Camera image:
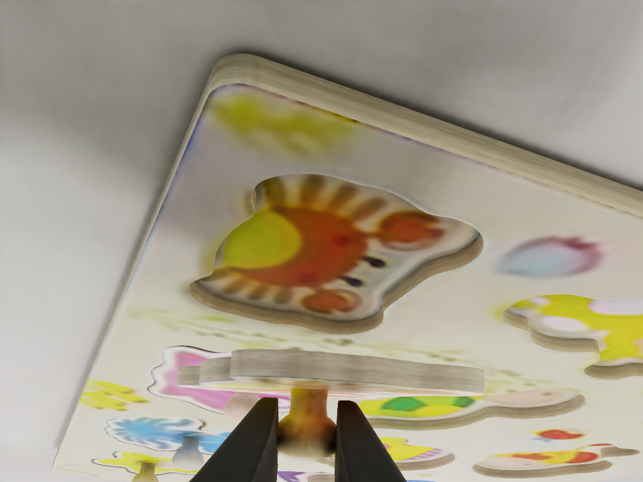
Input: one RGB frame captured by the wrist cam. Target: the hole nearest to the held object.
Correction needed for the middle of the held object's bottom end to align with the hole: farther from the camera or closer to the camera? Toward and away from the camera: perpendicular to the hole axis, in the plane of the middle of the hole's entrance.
closer

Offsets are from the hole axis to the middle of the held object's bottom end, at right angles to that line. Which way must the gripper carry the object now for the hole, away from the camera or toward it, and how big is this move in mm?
Toward the camera, 2 mm.

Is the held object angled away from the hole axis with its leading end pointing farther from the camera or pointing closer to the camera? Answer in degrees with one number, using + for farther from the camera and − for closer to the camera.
-15

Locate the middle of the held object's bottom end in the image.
(317, 369)

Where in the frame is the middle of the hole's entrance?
(325, 271)

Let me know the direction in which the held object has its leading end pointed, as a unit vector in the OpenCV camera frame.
[0.05, -0.96, 0.28]

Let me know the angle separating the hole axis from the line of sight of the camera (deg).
62

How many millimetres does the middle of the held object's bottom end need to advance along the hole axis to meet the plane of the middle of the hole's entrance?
20 mm
